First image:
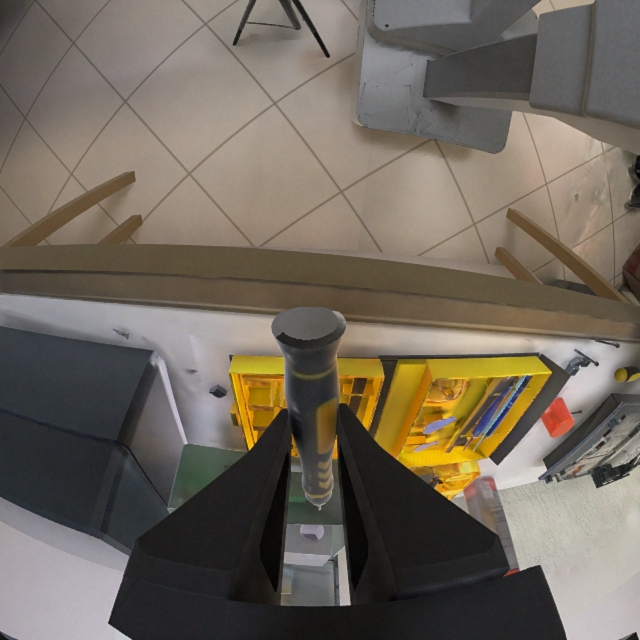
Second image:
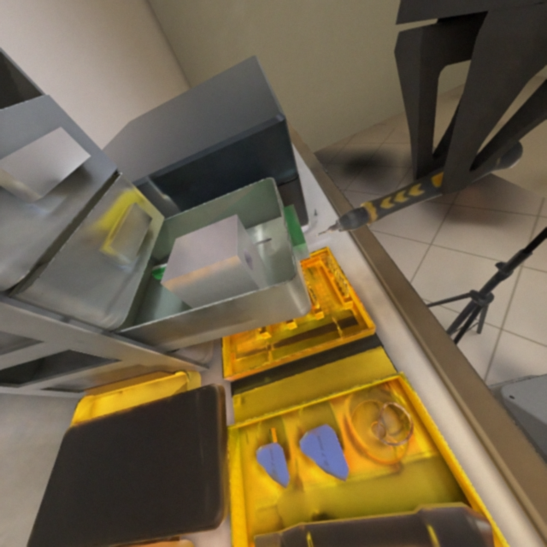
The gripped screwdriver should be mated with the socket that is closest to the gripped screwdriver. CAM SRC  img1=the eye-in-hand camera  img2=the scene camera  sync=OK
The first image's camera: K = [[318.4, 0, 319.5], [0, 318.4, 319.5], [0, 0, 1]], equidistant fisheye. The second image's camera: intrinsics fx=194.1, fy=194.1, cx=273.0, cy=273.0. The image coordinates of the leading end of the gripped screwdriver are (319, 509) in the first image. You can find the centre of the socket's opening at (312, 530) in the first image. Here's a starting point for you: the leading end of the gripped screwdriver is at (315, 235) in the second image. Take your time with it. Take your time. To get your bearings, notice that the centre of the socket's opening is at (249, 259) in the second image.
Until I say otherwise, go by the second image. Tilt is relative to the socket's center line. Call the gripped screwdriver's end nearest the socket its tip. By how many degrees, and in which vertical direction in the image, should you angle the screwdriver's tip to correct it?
3° up
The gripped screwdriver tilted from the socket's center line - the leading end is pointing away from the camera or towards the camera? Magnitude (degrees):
7° towards
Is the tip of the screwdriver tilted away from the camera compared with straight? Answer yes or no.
no
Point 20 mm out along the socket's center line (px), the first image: (314, 523)
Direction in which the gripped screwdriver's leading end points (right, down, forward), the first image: [0.02, 0.82, 0.58]
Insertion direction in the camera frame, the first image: [-0.11, 0.79, 0.61]
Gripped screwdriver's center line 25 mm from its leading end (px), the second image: (349, 221)
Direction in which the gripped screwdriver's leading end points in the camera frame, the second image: [-0.92, 0.39, 0.05]
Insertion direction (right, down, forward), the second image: [-0.94, 0.32, 0.16]
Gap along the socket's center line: 50.2 mm
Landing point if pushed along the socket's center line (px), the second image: (249, 259)
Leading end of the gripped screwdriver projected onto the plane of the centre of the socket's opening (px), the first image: (311, 529)
